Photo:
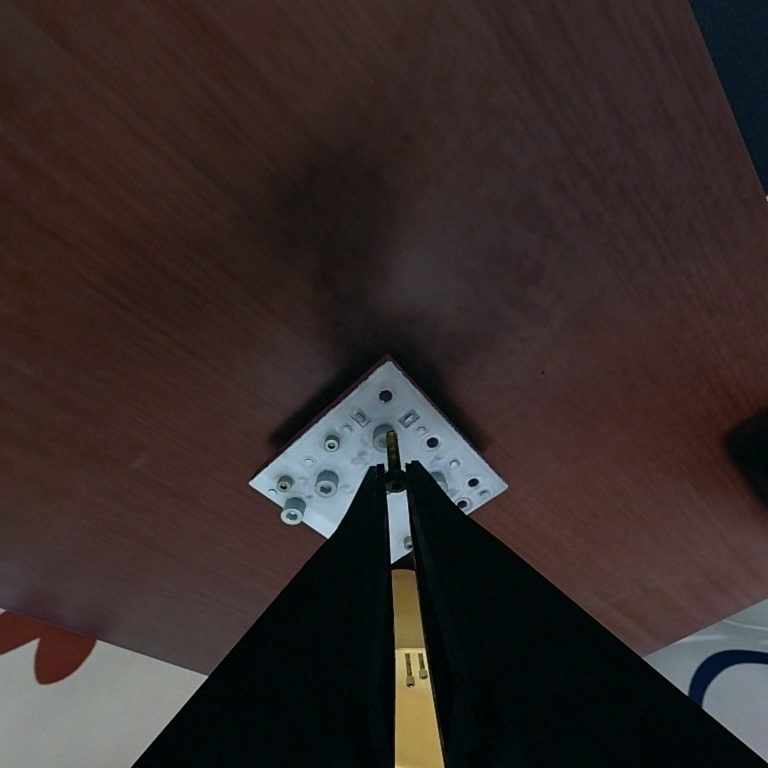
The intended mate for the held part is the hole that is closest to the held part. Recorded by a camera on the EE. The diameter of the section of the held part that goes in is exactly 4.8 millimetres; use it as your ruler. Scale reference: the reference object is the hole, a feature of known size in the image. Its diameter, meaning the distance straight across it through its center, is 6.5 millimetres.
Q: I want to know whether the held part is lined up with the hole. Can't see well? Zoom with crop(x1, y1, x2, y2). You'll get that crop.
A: crop(300, 350, 440, 490)
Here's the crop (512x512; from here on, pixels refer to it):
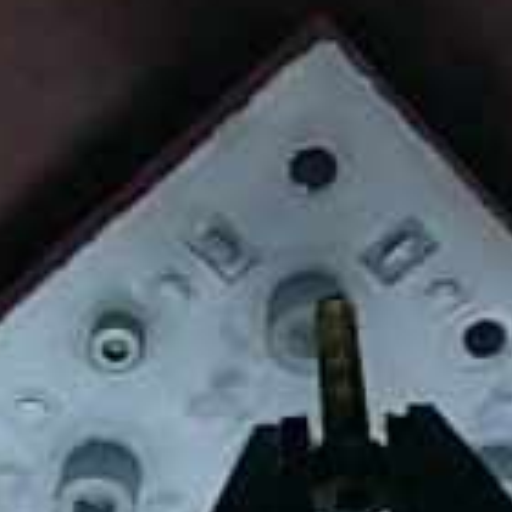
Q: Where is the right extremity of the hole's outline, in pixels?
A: (337, 166)
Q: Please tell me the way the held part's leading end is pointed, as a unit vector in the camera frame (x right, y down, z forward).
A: [-0.05, -0.59, 0.80]
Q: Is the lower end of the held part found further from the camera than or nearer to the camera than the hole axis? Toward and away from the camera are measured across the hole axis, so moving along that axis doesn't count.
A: further
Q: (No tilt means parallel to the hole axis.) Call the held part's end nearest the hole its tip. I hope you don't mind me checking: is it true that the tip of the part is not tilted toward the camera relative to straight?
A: No
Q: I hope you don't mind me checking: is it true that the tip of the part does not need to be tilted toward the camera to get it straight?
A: Yes
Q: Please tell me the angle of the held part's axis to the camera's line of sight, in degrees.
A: 47 deg
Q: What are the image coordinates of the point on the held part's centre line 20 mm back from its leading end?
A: (348, 457)
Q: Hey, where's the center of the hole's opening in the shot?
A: (313, 169)
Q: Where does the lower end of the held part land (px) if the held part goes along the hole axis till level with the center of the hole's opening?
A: (318, 189)
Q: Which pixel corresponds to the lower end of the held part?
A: (333, 305)
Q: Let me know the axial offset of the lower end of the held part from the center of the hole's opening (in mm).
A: 29.9 mm
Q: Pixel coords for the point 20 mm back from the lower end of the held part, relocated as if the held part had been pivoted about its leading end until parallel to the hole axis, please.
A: (348, 421)
